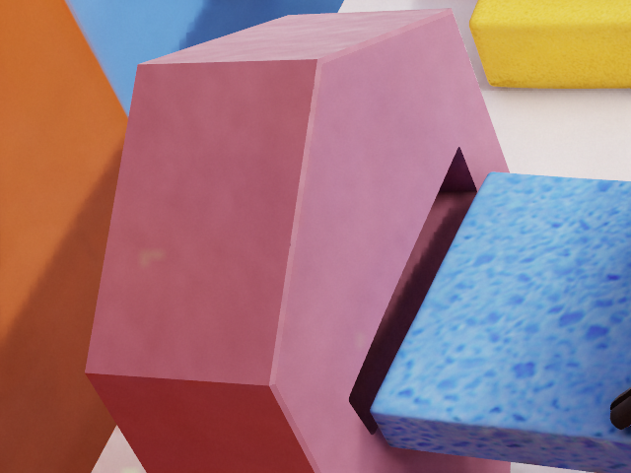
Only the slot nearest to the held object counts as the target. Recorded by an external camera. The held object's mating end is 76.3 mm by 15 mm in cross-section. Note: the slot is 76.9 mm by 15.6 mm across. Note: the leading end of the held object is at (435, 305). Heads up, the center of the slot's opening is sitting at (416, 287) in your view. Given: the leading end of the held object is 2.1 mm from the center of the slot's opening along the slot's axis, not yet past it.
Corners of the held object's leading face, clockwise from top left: (483, 170), (495, 216), (384, 451), (367, 405)
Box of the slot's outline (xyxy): [347, 143, 477, 442]
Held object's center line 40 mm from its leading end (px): (607, 322)
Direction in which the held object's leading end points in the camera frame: [-0.89, -0.07, 0.46]
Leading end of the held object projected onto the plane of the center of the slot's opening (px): (426, 305)

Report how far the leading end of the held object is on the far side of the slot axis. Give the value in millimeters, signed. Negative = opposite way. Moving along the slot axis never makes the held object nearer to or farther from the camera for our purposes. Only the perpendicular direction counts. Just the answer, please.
5.6

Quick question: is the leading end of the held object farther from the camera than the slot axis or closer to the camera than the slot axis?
Farther

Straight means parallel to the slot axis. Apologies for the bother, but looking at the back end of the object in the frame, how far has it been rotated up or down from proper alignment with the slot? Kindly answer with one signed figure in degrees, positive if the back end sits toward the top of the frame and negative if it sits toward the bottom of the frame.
-3°

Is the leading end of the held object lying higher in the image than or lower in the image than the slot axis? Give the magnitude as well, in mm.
Lower, 3.9 mm

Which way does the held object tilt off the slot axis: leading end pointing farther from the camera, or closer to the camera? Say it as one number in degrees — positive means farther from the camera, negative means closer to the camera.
-1

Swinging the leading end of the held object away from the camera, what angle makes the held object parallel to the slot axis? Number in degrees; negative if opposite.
1

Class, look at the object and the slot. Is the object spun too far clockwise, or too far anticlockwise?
clockwise

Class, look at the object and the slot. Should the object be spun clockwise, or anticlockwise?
anticlockwise
